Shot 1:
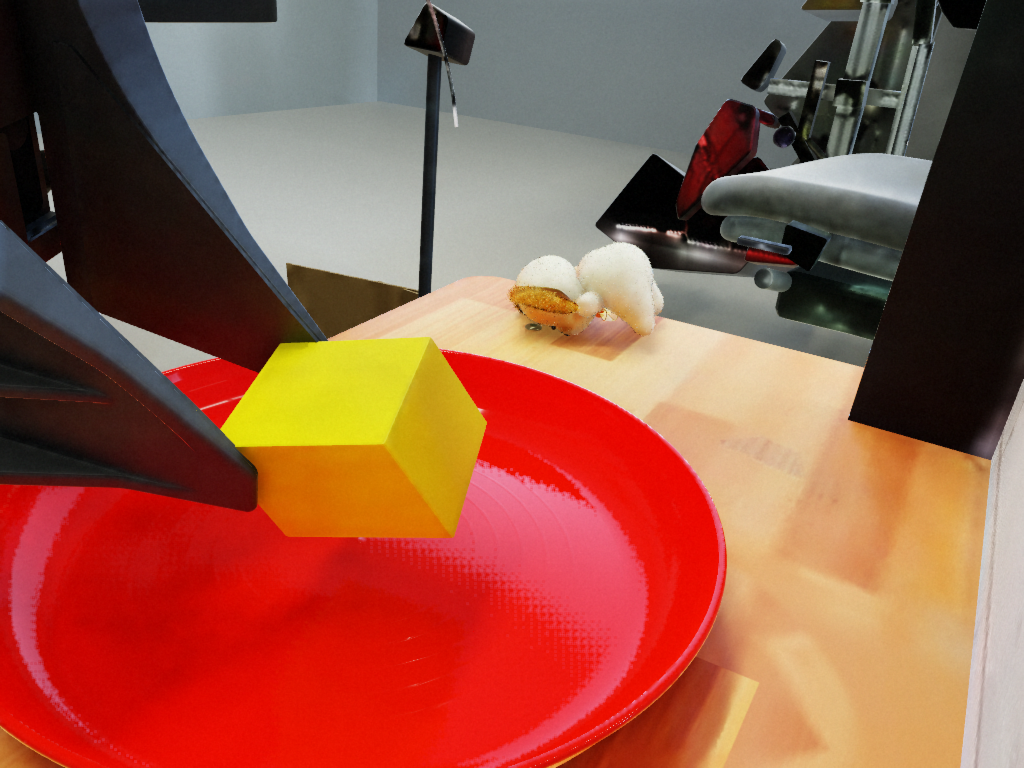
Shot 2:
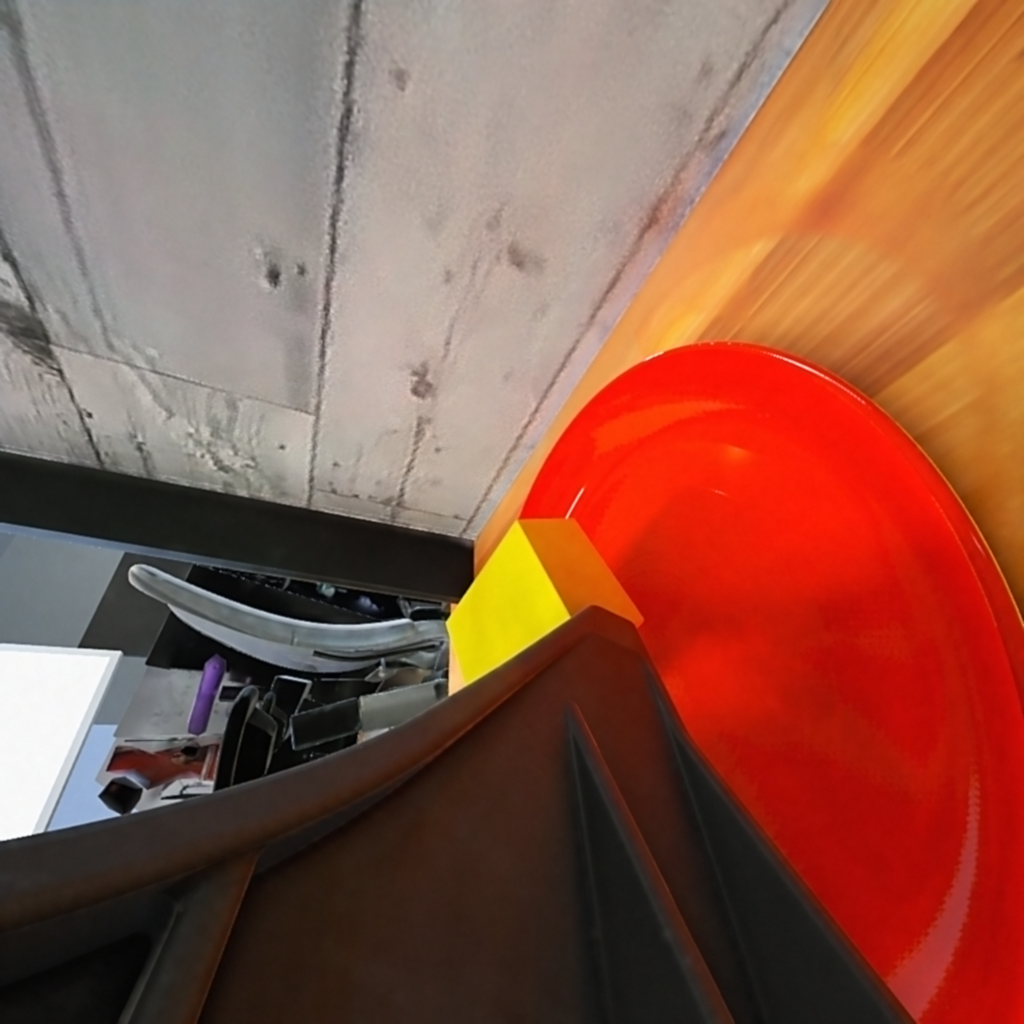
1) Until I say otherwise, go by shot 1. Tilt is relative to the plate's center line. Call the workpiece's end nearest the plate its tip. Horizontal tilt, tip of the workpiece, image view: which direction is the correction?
Left

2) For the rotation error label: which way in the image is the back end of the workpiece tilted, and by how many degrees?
Left, 14°

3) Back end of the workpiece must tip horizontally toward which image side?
Right

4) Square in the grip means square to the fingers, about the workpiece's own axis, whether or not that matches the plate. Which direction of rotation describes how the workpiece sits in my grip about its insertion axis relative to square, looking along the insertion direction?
Counterclockwise

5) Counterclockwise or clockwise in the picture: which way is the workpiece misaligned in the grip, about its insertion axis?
counterclockwise

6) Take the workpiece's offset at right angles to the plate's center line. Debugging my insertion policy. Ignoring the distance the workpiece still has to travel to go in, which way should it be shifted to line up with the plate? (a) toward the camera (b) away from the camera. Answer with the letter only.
b

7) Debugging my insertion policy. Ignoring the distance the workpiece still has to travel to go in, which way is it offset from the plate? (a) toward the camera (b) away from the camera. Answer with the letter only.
a

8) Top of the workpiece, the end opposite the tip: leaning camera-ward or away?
Camera-ward

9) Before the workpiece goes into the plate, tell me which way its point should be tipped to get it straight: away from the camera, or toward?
Toward

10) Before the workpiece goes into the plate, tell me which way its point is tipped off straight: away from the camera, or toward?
Away

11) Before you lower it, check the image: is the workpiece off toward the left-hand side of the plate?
No

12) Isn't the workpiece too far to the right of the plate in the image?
Yes
